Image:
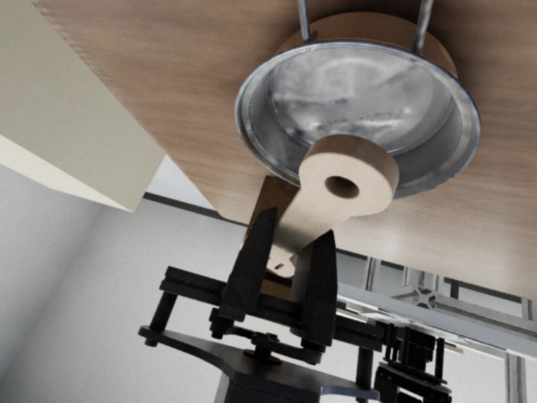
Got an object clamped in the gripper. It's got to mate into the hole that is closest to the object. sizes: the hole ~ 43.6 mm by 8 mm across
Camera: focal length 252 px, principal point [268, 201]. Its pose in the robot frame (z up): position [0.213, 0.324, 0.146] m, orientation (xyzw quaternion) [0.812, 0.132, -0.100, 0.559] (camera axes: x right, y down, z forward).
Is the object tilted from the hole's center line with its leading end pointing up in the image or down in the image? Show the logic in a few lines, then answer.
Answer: Leading end at [263, 260]
50 mm back along its center line: [276, 247]
If it were straight, that would be at [271, 250]
The difference has a component of 3.3 px up in the image
At about 1.68 px/mm, that's 3.3 / 1.68 = 2.0 mm
Its rear end leans asin(2.0 / 50) = 2° that way, so its leading end points down in the image
=> down
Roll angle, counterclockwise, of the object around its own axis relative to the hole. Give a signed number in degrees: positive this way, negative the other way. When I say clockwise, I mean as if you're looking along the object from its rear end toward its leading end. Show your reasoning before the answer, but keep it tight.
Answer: Across its leading end, its midline runs from [243, 249] to [284, 272]
Matched to the hole, that would run from [241, 253] to [285, 268]
So it's rolled about 11° clockwise
=> -11
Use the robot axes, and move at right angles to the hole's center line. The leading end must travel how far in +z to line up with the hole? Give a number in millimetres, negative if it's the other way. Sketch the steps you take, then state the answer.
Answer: Move right ≈ 6.9 mm, along [0.95, 0.00, -0.31]
Move down in the image ≈ 10.9 mm, along [0.31, 0.00, 0.95]
z: 6.9 × -0.31 + 10.9 × 0.95 = 8.2 mm
=> 8.2
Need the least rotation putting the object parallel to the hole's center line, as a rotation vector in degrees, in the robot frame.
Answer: [3, 0, 3]
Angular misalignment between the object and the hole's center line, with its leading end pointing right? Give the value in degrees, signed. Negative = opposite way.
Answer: -4
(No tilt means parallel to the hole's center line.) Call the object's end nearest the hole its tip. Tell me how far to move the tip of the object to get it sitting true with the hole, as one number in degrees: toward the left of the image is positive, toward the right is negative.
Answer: -4°
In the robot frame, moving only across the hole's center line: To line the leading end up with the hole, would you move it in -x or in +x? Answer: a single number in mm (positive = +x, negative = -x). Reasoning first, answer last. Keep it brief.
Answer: Move right ≈ 6.9 mm, along [0.95, 0.00, -0.31]
Move down in the image ≈ 10.9 mm, along [0.31, 0.00, 0.95]
x: 6.9 × 0.95 + 10.9 × 0.31 = 9.9 mm
=> 9.9
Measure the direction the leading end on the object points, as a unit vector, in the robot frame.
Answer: [-0.05, -1.00, 0.06]
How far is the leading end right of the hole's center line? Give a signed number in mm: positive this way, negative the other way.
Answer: -6.9
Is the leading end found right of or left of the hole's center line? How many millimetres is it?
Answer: 6.9 mm left
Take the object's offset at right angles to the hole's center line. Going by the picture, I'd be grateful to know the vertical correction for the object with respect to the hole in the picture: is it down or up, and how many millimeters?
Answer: Down, 10.9 mm
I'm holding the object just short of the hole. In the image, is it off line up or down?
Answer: up
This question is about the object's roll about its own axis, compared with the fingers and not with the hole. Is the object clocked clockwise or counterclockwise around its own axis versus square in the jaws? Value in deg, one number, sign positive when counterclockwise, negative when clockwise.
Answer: -13
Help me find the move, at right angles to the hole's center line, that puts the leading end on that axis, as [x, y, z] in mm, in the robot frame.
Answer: [10.0, 0.0, 8.2]
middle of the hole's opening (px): [271, 275]
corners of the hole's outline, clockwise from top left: [247, 262], [299, 279], [297, 289], [243, 272]
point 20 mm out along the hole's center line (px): [275, 274]
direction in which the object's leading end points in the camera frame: [-0.17, 0.37, 0.91]
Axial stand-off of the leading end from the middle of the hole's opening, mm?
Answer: Unclear when looking along the axis: about 0 to 17 mm. A side view would settle it.
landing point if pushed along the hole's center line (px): [263, 261]
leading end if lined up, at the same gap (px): [272, 275]
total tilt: 5°
